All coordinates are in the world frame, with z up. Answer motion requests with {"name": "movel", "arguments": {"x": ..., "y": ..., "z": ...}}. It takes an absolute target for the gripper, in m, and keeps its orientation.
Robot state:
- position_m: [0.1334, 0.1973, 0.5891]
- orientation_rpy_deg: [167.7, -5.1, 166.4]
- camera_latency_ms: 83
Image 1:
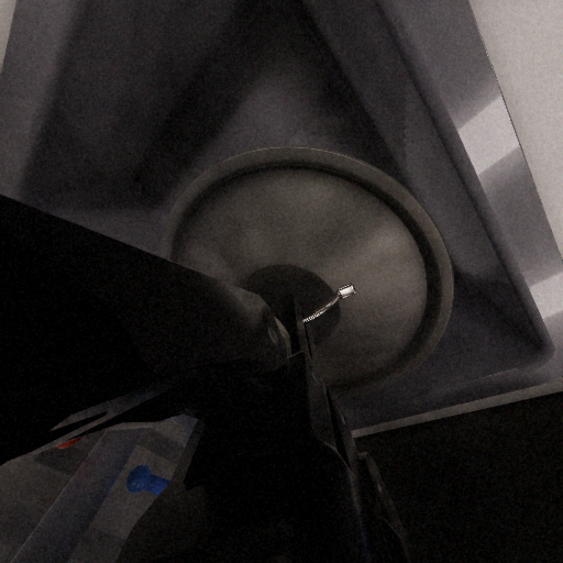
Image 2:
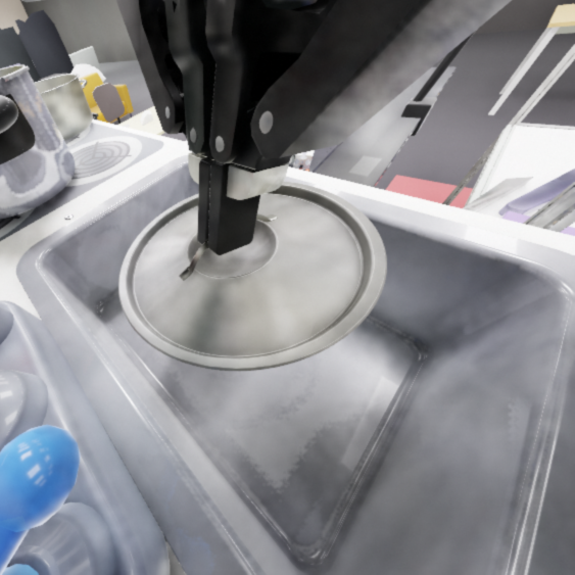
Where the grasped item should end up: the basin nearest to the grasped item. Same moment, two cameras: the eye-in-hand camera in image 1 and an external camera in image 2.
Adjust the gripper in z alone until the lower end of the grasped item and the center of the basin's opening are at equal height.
{"name": "movel", "arguments": {"x": 0.1334, "y": 0.1973, "z": 0.5823}}
